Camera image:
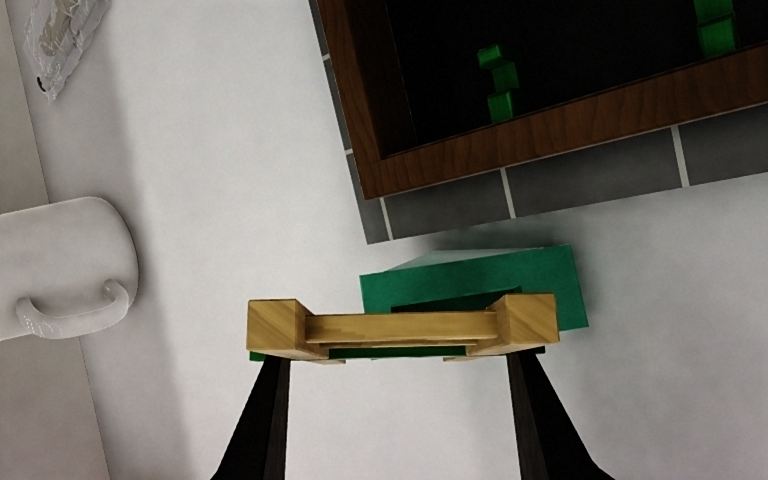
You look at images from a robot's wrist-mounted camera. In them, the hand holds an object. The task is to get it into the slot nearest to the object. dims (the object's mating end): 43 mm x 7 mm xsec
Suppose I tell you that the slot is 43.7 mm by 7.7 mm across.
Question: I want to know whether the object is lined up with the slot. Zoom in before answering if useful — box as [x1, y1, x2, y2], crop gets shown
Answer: [170, 40, 610, 480]
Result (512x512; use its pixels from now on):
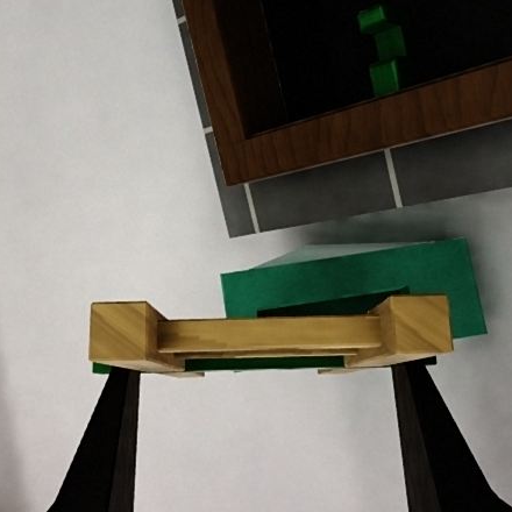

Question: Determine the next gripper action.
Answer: Swing the object's tail end 3 degrees toward the bottom of the picture, pivoting on its leading end. Twist it 7 degrees counterclockwise, as seen from its tail end. Shift the object 21 mm right and 14 mm toward the top of the picture. Then slide it straight in.
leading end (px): (260, 362)
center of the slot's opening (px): (334, 310)
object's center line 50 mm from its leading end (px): (264, 349)
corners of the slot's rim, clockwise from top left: (256, 308), (408, 285), (413, 312), (260, 335)
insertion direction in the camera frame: [0.01, 0.20, 0.98]
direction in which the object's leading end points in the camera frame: [0.01, 0.25, 0.97]

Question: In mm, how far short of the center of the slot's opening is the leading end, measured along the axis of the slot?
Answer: Hard to tell when looking along the axis: about 0 to 17 mm. A side view would help.
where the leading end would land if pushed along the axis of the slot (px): (260, 361)
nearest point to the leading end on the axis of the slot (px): (340, 306)
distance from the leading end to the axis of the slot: 25 mm
